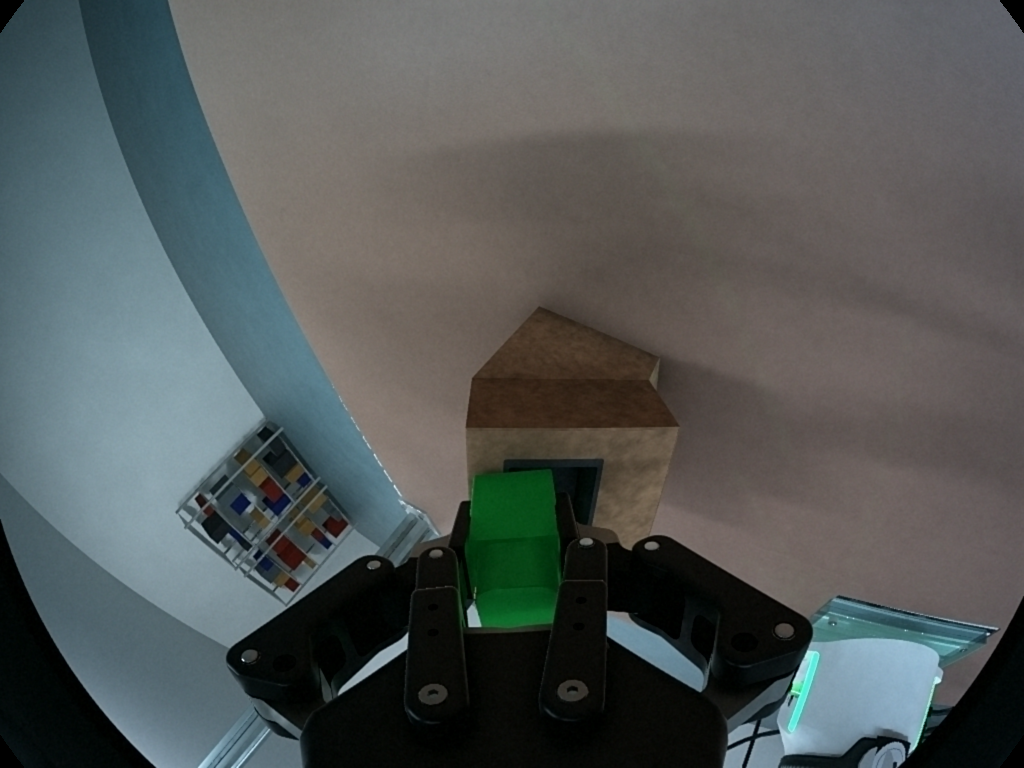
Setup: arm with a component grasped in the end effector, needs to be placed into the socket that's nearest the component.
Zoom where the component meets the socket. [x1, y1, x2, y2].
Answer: [360, 430, 650, 720]
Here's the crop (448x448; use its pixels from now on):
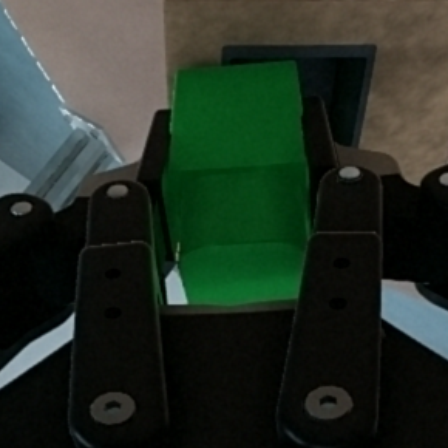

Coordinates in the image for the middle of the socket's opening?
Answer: (290, 148)

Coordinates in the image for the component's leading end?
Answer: (244, 149)

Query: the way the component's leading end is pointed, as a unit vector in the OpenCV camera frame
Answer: [-0.01, -0.43, 0.90]

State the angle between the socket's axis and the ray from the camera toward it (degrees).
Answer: 46

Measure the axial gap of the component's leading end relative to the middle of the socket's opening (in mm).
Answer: 1.7

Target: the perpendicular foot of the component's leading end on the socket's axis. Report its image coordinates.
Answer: (290, 152)

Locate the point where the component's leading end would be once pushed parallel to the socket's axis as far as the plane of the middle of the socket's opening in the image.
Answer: (244, 145)

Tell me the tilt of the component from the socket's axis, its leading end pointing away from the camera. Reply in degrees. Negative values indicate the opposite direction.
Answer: 1

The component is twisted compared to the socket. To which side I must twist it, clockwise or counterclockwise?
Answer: Clockwise

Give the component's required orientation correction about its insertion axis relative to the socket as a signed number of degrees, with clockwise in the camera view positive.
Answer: 6°

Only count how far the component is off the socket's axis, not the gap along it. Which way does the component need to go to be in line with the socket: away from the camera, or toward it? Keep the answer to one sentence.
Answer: It needs to go away from the camera.

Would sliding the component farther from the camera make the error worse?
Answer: No
